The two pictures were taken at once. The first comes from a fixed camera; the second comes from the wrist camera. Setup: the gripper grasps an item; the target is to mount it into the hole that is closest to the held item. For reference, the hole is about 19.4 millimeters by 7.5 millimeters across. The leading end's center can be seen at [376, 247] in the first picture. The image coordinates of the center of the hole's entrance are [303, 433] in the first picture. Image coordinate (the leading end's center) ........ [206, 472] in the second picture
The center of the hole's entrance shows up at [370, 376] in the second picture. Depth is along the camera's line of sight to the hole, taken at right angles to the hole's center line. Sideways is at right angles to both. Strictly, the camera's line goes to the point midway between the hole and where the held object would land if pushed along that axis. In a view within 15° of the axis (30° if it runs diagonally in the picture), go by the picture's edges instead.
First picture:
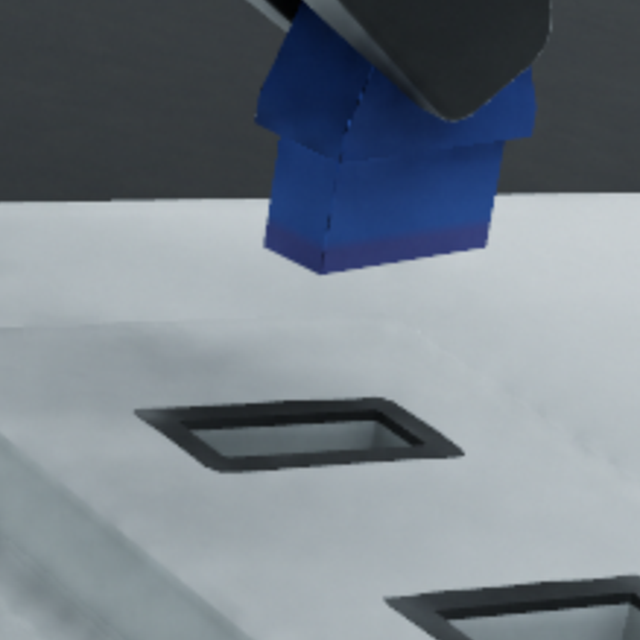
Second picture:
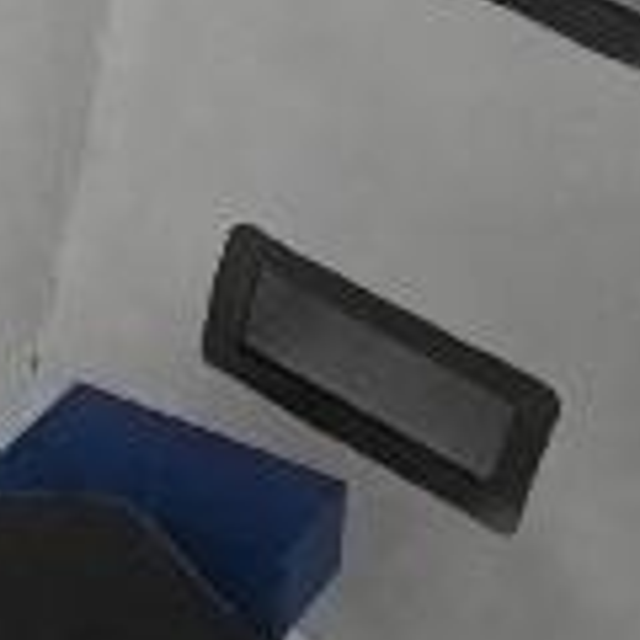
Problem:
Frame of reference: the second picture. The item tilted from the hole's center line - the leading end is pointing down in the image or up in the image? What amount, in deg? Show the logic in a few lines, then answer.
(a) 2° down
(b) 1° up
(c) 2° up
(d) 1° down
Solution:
Leading end at [206, 472]
10 mm back along its center line: [118, 567]
If it were straight, that would be at [113, 563]
The difference has a component of 5.9 px down in the image
At about 17.75 px/mm, that's 5.9 / 17.75 = 0.3 mm
Its back end leans asin(0.3 / 10) = 2° that way, so its leading end points up in the image
Final answer: c
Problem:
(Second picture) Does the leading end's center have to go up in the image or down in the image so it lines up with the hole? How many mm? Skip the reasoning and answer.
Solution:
2.9 mm down
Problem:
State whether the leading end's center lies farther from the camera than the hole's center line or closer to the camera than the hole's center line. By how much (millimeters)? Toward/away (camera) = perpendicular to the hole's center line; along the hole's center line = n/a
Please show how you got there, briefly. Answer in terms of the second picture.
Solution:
The second picture: leading end at [206, 472], hole at [370, 376]
The first picture: leading end at [376, 247], hole at [303, 433]
Let g be the gap along the axis, d the offset away from the second picture's camera, and s the offset downward in the second picture
s ≈ -2.9 mm
In the second picture it looks 11.0 mm out along the axis: 0.68 g + 0.74 d + 0.01 s = 11.0
In the first picture it looks 15.4 mm out along the axis: 0.94 g + 0.33 d - 0.09 s = 15.4
Solving: g = 16.1 mm, d = 0.2 mm
Final answer: 0.2 mm farther
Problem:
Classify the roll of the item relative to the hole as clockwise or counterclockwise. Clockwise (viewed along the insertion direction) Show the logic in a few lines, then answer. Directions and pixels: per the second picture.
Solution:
Across its leading end, its midline runs from [76, 422] to [344, 526]
Matched to the hole, that would run from [79, 400] to [339, 548]
So it's rolled about 11° counterclockwise
Final answer: counterclockwise
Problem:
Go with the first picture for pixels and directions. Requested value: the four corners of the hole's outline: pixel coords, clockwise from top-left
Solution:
[175, 420], [377, 410], [428, 446], [224, 458]
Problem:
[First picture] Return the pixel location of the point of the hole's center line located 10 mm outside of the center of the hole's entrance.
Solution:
[326, 316]
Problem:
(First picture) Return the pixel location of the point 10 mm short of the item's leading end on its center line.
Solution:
[396, 126]
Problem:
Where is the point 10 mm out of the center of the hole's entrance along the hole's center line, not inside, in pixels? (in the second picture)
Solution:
[293, 454]
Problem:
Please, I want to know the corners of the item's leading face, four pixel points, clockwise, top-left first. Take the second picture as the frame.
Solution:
[76, 378], [347, 481], [340, 569], [77, 464]
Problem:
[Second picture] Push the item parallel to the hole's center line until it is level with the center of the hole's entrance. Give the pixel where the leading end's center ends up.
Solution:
[336, 346]
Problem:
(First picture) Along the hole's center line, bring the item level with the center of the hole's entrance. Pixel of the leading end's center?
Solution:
[338, 435]
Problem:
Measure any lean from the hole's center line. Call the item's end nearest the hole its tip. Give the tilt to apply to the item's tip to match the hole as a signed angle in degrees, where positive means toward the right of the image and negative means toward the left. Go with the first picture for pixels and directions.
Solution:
-2°
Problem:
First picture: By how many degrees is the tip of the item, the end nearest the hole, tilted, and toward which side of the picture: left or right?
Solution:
2° to the right
